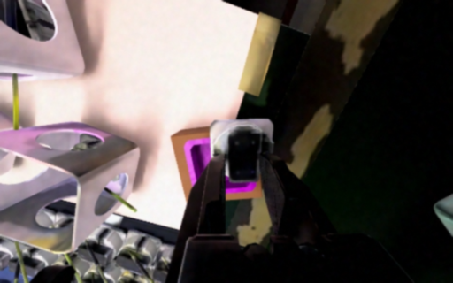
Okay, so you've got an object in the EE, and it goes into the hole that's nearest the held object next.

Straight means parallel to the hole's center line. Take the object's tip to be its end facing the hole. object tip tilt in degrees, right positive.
-3
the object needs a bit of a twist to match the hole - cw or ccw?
ccw
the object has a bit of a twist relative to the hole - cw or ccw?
cw
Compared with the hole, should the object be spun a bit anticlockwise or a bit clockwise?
anticlockwise
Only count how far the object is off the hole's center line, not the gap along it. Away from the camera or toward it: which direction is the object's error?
Toward the camera.
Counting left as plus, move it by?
16.7 mm
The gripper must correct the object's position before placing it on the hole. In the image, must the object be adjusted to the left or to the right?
To the left
